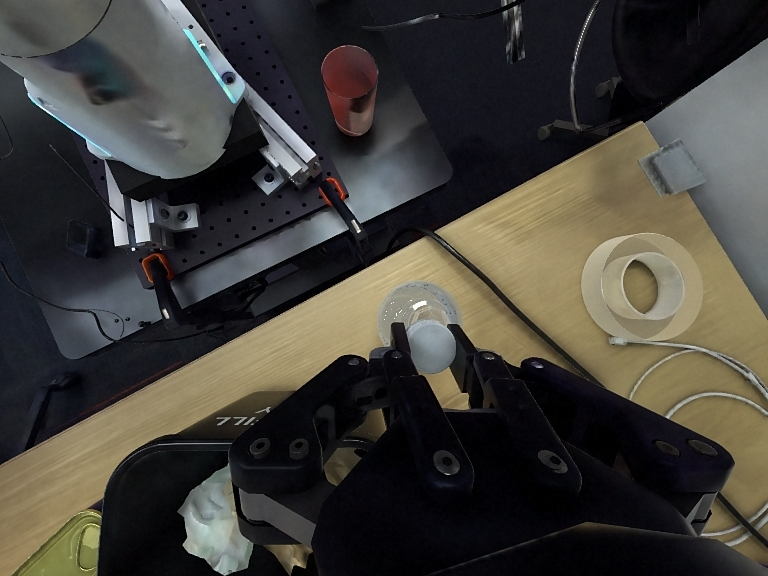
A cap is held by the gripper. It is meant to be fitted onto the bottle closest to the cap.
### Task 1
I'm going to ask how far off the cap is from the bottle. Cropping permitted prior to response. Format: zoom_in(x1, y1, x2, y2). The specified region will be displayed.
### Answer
zoom_in(370, 260, 500, 390)
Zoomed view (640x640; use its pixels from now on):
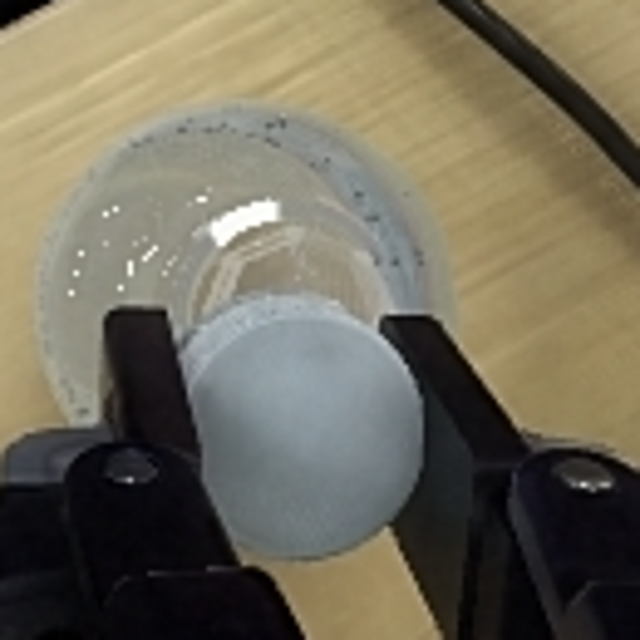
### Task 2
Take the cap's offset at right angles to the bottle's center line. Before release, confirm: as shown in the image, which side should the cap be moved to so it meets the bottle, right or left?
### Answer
Right
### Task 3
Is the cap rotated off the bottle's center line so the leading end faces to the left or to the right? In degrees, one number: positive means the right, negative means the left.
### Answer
-0.4
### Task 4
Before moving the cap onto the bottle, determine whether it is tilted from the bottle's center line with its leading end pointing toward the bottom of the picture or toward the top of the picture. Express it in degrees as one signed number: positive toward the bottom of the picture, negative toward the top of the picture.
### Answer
-4.1
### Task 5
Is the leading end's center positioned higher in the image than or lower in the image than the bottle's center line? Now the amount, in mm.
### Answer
9.8 mm lower
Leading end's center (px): (279, 413)
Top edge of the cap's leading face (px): (279, 288)
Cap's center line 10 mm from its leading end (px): (297, 431)
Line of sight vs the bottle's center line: 11.8 deg
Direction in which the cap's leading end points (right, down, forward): [-0.04, 0.00, 1.00]
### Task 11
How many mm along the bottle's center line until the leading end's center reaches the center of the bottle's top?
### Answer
Hard to tell when looking along the axis: about 1 to 19 mm. A look from the side would settle it.
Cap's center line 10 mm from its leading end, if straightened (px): (296, 425)
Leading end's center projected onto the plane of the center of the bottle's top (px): (266, 405)
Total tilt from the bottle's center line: 4.1 deg
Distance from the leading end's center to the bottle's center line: 10.9 mm
